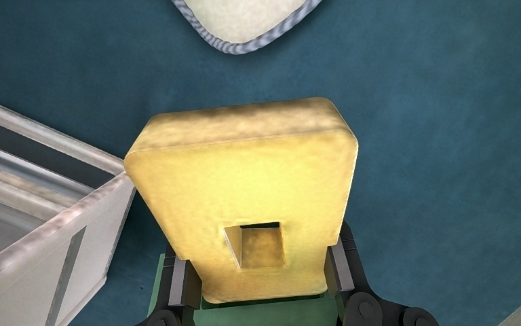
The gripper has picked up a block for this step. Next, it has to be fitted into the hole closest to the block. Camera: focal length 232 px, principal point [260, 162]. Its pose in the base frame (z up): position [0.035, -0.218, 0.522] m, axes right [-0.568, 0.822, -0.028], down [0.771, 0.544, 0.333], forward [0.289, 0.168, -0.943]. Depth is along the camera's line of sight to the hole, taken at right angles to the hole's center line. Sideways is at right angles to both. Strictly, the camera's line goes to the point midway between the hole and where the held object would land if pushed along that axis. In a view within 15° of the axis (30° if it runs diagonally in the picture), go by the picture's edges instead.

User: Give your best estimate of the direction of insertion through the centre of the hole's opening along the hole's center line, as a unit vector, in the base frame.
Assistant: [0.62, 0.60, -0.51]
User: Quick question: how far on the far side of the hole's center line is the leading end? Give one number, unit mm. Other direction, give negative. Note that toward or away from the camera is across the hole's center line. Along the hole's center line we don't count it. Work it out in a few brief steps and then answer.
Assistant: Leading end at [265, 278], hole at [260, 277]
Gap along the axis ≈ 4.4 mm
Pushed straight in, it lands at [266, 280]
Its miss has a component of 6.4 px towards the camera
Scale that way ≈ 1.6 px/mm
Offset = 6.4 / 1.6 = 4.0 mm
Final answer: -4.0
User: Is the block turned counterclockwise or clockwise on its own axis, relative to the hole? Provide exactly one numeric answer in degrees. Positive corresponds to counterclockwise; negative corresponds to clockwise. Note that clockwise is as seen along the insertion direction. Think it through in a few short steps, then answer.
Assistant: Across its leading end, its midline runs from [215, 283] to [316, 274]
Matched to the hole, that would run from [215, 282] to [316, 274]
So it's rolled about 1° counterclockwise
Final answer: 1
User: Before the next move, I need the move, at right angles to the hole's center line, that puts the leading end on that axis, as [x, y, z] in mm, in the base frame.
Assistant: [2.0, -3.8, -2.0]
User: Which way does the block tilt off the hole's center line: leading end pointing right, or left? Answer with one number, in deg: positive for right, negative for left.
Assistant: -8
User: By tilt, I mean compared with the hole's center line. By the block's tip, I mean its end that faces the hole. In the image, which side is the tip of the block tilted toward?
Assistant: Left
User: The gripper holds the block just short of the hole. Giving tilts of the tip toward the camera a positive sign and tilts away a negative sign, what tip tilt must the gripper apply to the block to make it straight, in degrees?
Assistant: -7°
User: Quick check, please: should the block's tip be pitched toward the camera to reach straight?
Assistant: No
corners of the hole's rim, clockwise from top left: [205, 260], [314, 247], [325, 297], [200, 310]
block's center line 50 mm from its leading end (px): [257, 233]
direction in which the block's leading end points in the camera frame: [0.09, 0.77, 0.64]
